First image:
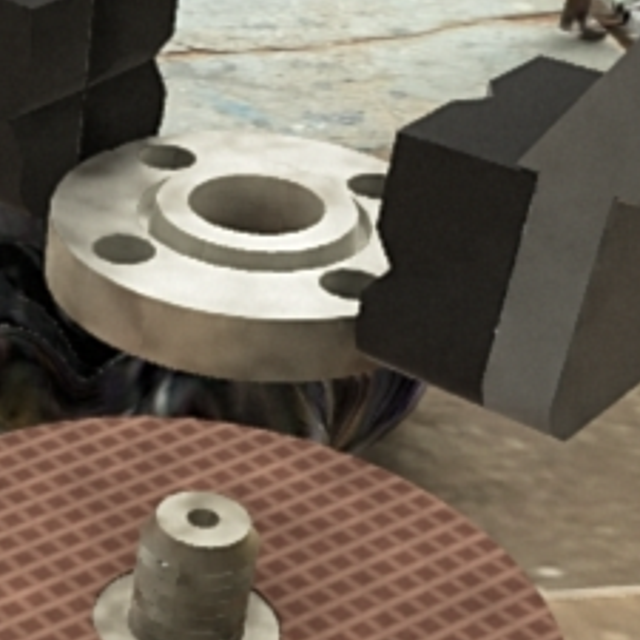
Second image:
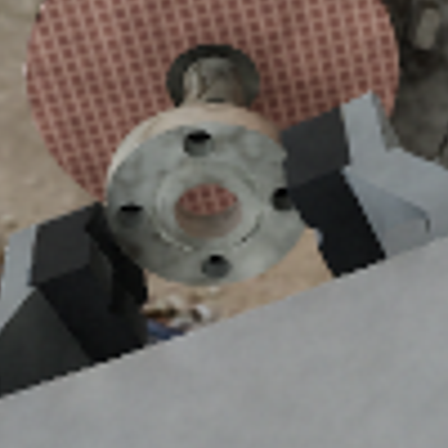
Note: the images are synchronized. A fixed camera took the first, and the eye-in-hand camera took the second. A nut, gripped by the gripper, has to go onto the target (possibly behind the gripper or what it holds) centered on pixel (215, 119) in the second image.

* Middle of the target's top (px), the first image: (203, 518)
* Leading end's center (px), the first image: (244, 277)
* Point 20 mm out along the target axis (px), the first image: (239, 302)
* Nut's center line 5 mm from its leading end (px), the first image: (254, 216)
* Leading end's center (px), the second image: (207, 187)
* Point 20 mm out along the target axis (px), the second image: (221, 192)
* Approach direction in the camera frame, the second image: [-0.08, -0.52, 0.85]
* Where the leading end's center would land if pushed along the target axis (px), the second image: (202, 111)
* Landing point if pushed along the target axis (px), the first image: (207, 500)
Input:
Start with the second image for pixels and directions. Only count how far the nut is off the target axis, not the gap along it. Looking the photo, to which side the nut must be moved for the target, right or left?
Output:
Right
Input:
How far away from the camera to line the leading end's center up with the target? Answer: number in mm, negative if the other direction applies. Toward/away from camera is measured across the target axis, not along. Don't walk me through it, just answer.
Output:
1.6
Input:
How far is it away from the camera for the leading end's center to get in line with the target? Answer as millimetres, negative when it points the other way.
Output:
1.6
